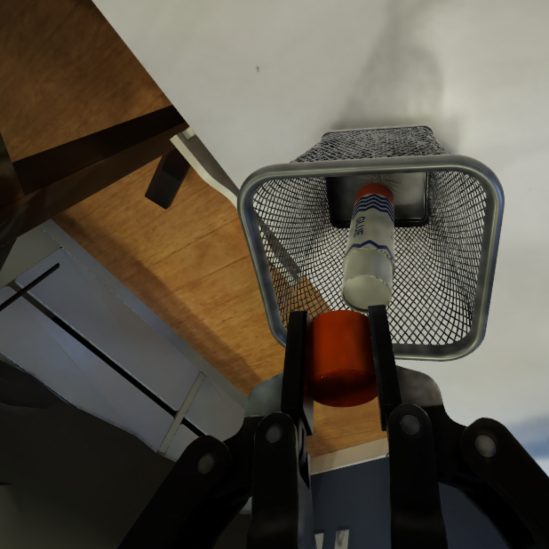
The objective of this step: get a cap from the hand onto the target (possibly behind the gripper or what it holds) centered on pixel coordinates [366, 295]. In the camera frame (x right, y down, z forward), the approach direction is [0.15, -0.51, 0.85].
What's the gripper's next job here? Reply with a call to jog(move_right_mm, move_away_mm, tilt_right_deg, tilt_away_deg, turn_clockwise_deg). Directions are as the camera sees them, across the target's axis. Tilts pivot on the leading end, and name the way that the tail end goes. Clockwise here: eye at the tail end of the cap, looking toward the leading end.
jog(8.5, 1.3, -10, -8, 0)

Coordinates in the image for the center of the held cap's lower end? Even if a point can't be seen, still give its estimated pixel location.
(341,330)

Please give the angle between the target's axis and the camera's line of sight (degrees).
42°

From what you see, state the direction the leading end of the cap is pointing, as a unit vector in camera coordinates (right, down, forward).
[-0.02, -0.64, 0.77]

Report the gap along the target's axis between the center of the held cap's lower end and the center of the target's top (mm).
24.5 mm

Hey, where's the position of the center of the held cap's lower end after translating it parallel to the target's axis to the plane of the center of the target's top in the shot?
(348,290)

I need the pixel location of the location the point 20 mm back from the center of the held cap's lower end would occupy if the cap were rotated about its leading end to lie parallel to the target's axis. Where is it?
(334,373)
